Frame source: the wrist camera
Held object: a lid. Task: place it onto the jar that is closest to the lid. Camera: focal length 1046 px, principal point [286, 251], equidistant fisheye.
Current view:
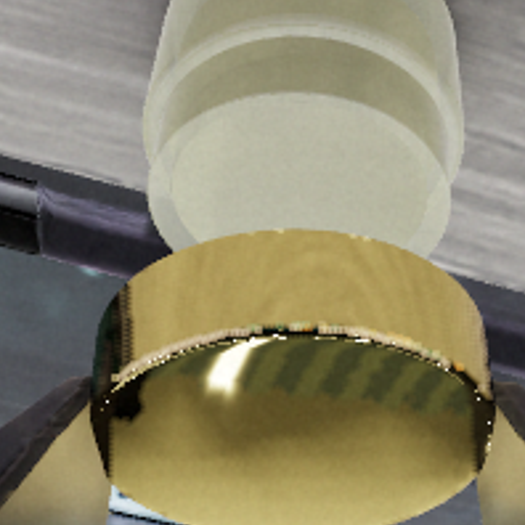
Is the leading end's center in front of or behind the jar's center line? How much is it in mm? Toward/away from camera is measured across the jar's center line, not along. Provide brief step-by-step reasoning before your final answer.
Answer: Leading end at [290, 358], jar at [298, 208]
Gap along the axis ≈ 27.3 mm
Pushed straight on, it lands at [300, 217]
Its miss has a component of 8.9 px away from the viewer
Scale that way ≈ 4.3 px/mm
Offset = 8.9 / 4.3 = 2.1 mm
So: 2.1 mm behind
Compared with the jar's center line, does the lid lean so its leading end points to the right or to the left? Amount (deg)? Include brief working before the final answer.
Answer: Leading end at [290, 358]
10 mm back along its center line: [291, 418]
If it were straight, that would be at [287, 418]
The difference has a component of 4.8 px to the right
At about 7.33 px/mm, that's 4.8 / 7.33 = 0.7 mm
Its back end leans asin(0.7 / 10) = 4° that way, so its leading end points to the left
So: 4 degrees left
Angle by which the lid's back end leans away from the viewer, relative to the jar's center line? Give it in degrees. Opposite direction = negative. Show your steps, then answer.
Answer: If it were straight, the lid would be seen about 55° from end-on
It's seen about 55° from end-on
Its back end leans 55 - 55 = 0°
So: 0
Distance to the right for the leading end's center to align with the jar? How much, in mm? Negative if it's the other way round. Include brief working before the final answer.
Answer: Leading end at [290, 358], jar at [298, 208]
Gap along the axis ≈ 27.3 mm
Pushed straight on, it lands at [300, 217]
Its miss has a component of 2.5 px to the right
Scale that way ≈ 6.34 px/mm
Offset = 2.5 / 6.34 = 0.4 mm
So: -0.4
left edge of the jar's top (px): [145, 198]
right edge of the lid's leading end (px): [481, 360]
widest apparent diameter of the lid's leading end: 389 px
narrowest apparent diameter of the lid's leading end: 226 px
